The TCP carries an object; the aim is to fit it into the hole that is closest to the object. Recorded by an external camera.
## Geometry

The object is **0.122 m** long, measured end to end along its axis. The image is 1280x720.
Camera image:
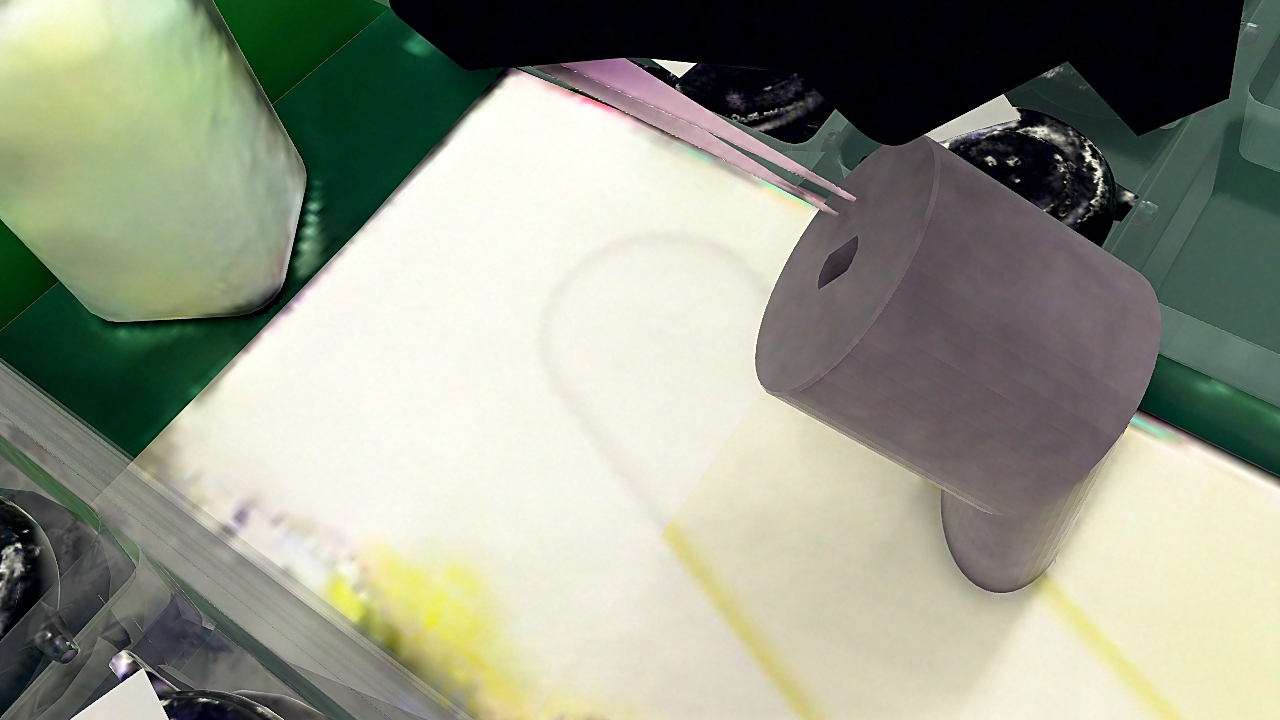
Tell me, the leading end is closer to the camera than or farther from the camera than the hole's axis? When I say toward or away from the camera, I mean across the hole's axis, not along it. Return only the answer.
Farther
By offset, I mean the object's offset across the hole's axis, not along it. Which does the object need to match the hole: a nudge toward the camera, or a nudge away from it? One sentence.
It needs a nudge toward the camera.
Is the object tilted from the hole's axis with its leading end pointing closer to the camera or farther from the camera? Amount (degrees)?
Closer, 3°
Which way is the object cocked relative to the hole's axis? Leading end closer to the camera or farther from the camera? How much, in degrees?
Closer, 3°
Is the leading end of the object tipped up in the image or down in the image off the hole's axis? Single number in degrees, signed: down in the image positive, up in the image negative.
-2
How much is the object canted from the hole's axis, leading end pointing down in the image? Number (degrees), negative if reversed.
-2
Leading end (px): [845, 207]
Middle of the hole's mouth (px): [837, 262]
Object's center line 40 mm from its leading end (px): [613, 78]
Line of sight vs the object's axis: 74°
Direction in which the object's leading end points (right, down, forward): [0.88, 0.44, 0.19]
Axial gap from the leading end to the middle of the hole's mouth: 2.0 mm
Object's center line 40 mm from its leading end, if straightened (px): [619, 69]
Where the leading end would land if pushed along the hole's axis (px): [856, 214]
